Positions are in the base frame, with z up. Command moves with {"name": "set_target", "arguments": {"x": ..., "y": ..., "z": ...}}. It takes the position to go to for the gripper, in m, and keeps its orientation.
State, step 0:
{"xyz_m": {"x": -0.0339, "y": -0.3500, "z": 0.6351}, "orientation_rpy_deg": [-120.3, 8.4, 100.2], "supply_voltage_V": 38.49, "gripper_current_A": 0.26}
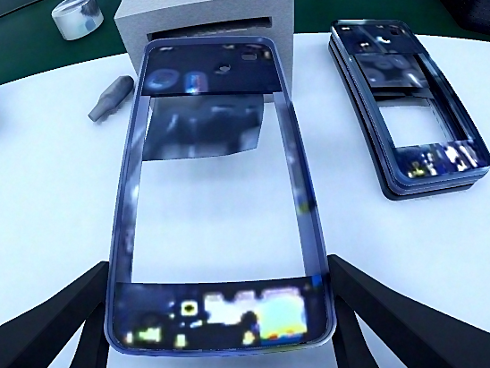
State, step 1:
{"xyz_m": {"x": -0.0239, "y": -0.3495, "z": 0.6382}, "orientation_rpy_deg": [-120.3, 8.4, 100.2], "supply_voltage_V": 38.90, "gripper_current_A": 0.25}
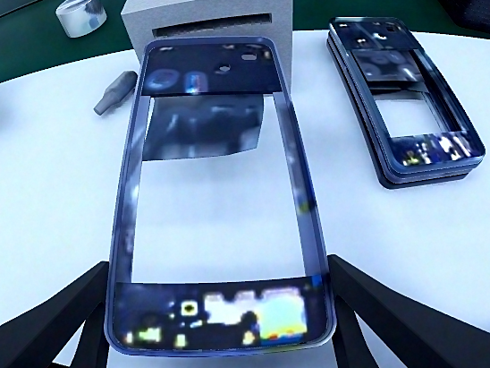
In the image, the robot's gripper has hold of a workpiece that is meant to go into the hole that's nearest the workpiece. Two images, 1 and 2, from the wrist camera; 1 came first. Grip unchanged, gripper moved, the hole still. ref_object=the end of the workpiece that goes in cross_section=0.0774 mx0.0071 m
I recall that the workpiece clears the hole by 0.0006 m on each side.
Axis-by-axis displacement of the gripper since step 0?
{"x": 0.0100, "y": 0.0005, "z": 0.0031}
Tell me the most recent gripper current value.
0.25 A
